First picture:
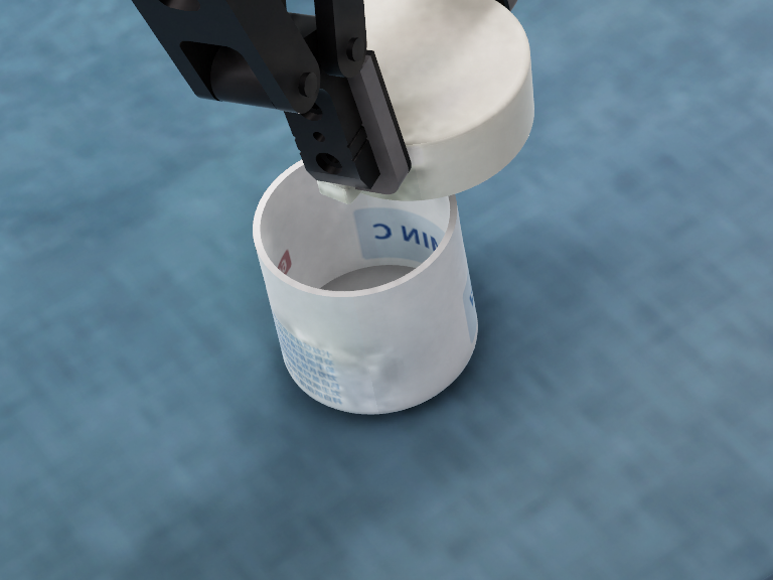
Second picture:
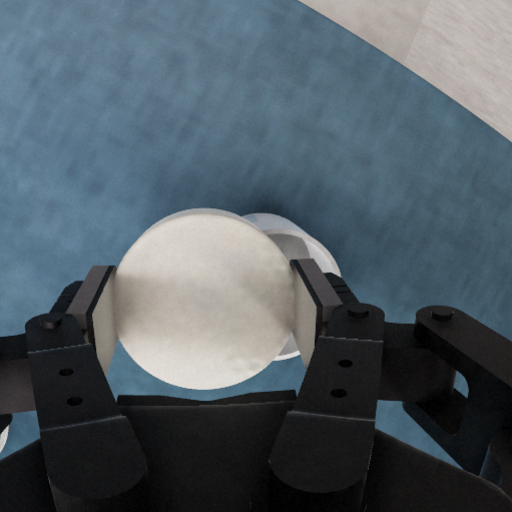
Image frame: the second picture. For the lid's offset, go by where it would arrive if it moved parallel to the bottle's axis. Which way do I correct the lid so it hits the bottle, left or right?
right
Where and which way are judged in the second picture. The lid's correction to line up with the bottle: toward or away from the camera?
Away
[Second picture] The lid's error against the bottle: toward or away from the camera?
Toward
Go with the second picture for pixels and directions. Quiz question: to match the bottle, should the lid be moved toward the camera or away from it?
Away from it
